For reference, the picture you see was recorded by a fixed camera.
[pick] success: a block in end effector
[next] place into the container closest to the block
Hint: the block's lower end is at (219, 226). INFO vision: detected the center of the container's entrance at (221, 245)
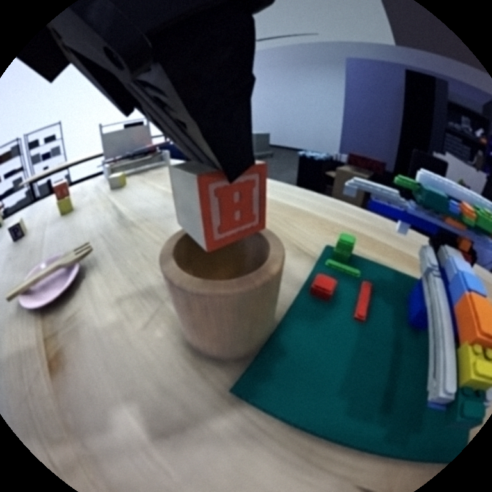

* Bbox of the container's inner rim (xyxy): [173, 223, 269, 279]
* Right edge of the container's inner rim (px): (269, 242)
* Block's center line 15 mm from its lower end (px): (216, 194)
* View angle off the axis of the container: 56°
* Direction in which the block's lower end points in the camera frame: [0.02, 0.83, 0.56]
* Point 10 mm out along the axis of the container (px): (220, 226)
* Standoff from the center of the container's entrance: 0.0080 m
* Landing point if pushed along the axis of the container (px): (220, 241)
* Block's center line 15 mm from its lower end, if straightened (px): (217, 194)
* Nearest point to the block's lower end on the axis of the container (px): (220, 230)

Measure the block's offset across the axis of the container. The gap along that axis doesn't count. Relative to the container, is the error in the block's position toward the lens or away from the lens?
Away from the lens

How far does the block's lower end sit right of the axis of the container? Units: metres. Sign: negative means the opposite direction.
-0.0003

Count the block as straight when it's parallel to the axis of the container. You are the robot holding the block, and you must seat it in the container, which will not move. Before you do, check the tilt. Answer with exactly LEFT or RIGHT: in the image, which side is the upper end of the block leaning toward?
LEFT

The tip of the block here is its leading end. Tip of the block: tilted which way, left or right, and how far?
2° to the right

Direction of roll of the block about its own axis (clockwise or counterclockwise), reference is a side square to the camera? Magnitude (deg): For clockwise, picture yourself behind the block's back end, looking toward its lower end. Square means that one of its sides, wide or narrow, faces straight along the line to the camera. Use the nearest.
29° counterclockwise
